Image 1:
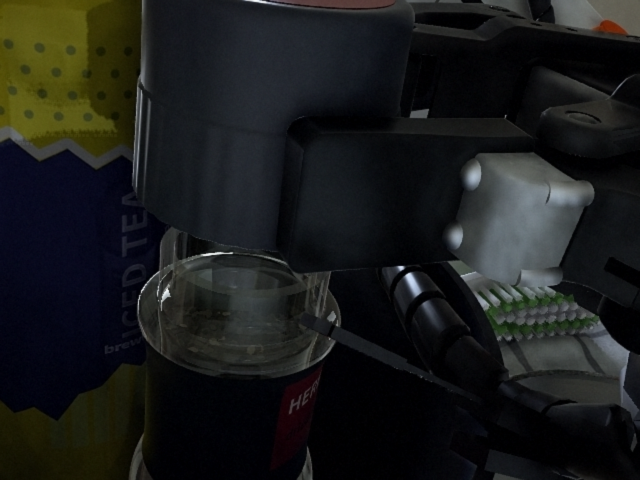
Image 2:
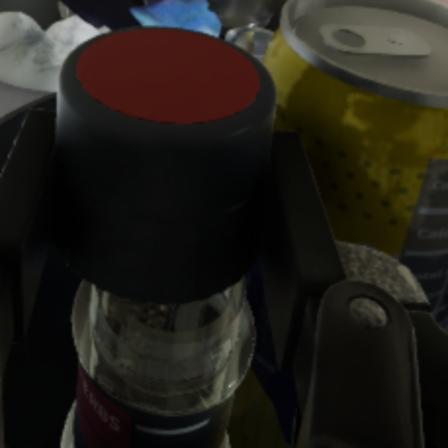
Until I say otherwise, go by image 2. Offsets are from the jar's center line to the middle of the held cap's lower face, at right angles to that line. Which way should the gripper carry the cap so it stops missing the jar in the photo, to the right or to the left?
It should carry it to the right.

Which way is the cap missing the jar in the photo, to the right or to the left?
It's missing it to the left.

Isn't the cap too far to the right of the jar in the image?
No
